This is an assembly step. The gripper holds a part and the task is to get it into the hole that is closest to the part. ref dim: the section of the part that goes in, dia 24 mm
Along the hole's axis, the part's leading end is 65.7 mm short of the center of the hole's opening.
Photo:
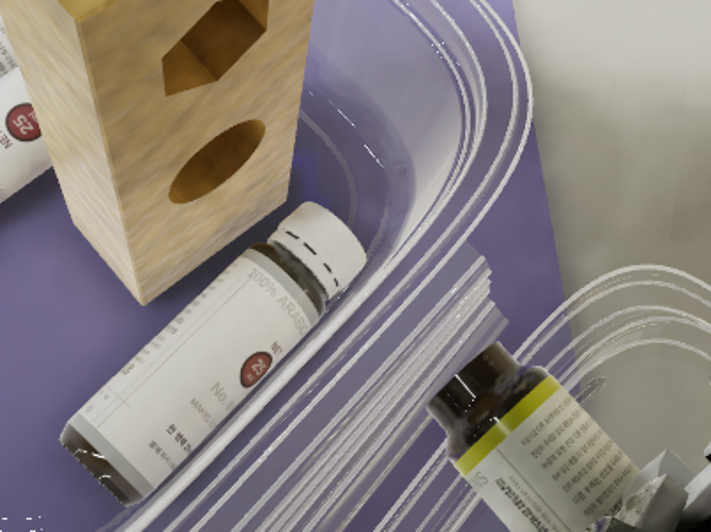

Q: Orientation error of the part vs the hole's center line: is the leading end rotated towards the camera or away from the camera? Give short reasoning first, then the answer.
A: If it were straight, the part would be seen about 88° from end-on
It's seen about 86° from end-on
Its rear end leans 88 - 86 = 2° towards the camera, so its leading end points away from the camera
=> away

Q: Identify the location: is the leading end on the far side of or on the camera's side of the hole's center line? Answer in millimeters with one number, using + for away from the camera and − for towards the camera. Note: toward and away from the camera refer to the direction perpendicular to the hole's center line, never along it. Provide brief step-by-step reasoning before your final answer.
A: Leading end at [461, 374], hole at [218, 162]
Gap along the axis ≈ 65.7 mm
Pushed straight in, it lands at [237, 123]
Its miss has a component of 17.0 px towards the camera
Scale that way ≈ 1.71 px/mm
Offset = 17.0 / 1.71 = 9.9 mm
=> -9.9

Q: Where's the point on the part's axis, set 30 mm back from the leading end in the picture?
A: [576, 501]

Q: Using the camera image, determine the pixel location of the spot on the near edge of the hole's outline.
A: [203, 146]

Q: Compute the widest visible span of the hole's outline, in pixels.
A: 122 px

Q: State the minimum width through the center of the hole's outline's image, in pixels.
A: 41 px

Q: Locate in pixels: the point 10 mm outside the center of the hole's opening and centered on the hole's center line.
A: [249, 196]

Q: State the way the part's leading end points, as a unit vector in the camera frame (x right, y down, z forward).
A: [-0.66, -0.71, 0.25]

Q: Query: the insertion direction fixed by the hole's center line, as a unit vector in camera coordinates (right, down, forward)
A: [-0.66, -0.72, 0.21]
